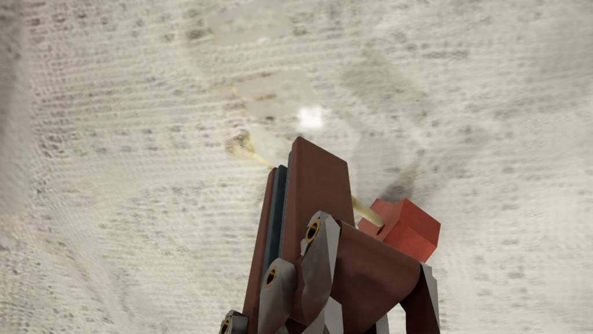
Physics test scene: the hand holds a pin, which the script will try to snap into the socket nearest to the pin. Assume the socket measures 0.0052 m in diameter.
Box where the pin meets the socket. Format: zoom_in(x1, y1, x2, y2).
zoom_in(320, 170, 420, 270)
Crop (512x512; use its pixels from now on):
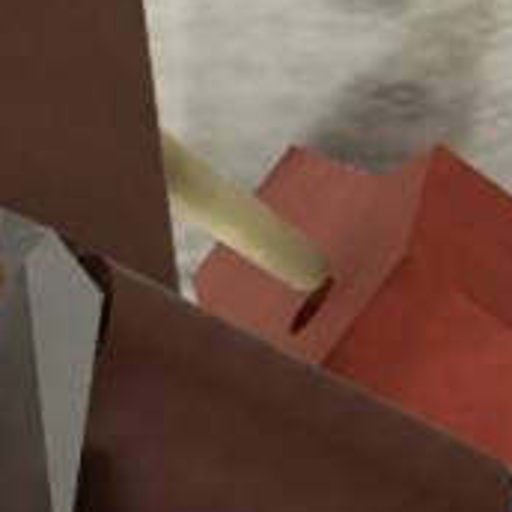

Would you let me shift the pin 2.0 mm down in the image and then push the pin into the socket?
Not yet. Tilt the pin's rear end 12.8° farther from the camera, pivoting on its leading end. Then make that move, and slide it straight in.
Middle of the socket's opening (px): (311, 305)
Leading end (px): (319, 276)
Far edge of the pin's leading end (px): (310, 270)
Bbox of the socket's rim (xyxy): [289, 276, 334, 334]
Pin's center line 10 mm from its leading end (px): (213, 202)
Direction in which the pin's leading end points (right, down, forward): [0.79, 0.56, 0.25]
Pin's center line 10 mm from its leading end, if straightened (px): (207, 195)
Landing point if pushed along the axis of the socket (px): (328, 283)
